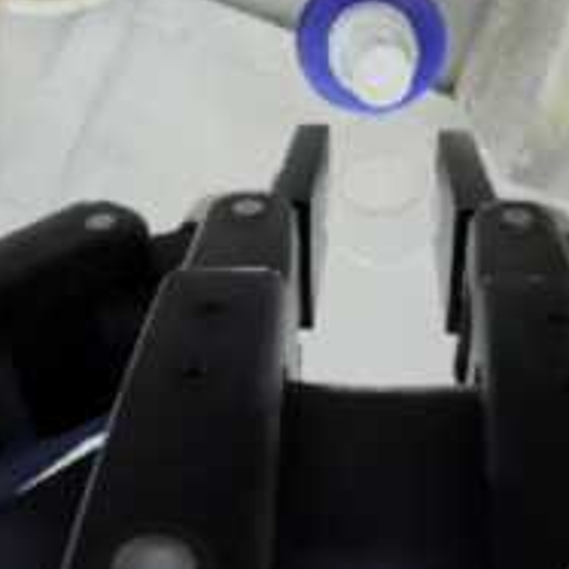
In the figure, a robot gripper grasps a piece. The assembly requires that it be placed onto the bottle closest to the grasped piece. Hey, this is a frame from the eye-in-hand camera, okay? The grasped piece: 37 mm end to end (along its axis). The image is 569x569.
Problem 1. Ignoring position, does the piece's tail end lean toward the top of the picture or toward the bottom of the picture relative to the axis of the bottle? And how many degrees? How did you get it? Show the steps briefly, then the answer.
Leading end at (380, 165)
30 mm back along its center line: (381, 200)
If it were straight, that would be at (389, 220)
The difference has a component of 20.0 px toward the top of the picture
At about 5.04 px/mm, that's 20.0 / 5.04 = 4.0 mm
Its tail end leans asin(4.0 / 30) = 8° that way, so its leading end points toward the bottom of the picture
=> Up, 8 degrees
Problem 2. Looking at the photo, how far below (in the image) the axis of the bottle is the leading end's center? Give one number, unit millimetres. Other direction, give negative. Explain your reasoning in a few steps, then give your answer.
Leading end at (380, 165), bottle at (381, 76)
Gap along the axis ≈ 28.7 mm
Pushed straight on, it lands at (374, 129)
Its miss has a component of 52.4 px toward the bottom of the picture
Scale that way ≈ 3.72 px/mm
Offset = 52.4 / 3.72 = 14.1 mm
=> 14.1
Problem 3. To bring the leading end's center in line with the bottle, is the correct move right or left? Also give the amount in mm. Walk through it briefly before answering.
Leading end at (380, 165), bottle at (381, 76)
Gap along the axis ≈ 28.7 mm
Pushed straight on, it lands at (374, 129)
Its miss has a component of 8.2 px left
Scale that way ≈ 3.84 px/mm
Offset = 8.2 / 3.84 = 2.1 mm
=> Right, 2.1 mm
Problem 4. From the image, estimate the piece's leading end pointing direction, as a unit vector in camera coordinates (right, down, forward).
[-0.07, -0.22, 0.97]
